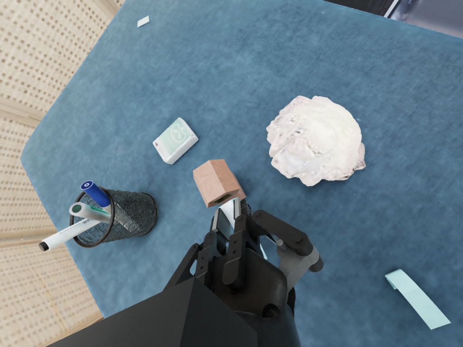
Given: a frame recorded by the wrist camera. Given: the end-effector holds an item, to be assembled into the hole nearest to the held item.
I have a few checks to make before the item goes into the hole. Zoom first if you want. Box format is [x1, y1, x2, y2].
[180, 140, 280, 240]
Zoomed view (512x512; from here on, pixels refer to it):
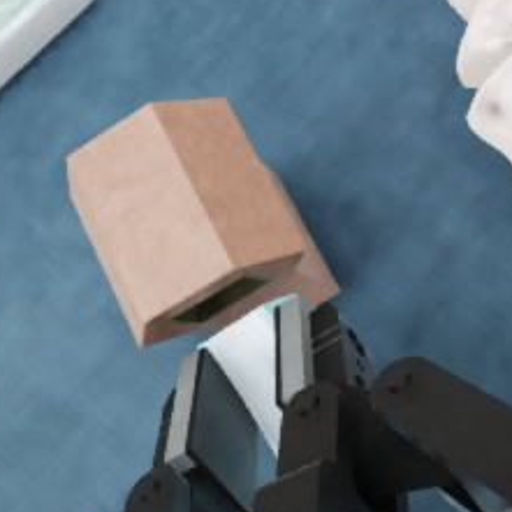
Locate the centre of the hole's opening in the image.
(222, 300)
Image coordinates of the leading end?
(248, 315)
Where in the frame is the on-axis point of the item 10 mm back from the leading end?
(267, 353)
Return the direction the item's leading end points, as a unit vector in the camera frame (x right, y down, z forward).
[-0.44, -0.85, 0.29]
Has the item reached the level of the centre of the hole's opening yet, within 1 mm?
No
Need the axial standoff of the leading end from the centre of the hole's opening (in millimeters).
6.5 mm
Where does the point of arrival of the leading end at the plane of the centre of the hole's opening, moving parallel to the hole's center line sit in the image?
(236, 291)
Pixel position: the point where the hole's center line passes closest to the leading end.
(234, 324)
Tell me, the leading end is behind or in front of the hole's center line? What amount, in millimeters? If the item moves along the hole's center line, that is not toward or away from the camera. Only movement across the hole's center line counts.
Hard to tell from this view: somewhere between 7.0 mm in front and 5.0 mm behind. A closer look or another angle would help.
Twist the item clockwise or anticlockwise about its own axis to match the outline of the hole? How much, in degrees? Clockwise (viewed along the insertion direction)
Clockwise, 13 degrees
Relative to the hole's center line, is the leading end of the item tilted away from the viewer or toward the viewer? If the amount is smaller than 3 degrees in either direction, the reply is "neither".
neither
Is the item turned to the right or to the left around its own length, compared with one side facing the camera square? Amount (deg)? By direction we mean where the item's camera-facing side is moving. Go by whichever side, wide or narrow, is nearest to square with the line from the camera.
Left, 30 degrees
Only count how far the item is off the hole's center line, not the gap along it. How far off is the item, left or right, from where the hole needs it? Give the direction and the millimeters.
4.0 mm right
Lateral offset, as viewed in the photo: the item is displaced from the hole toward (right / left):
Right
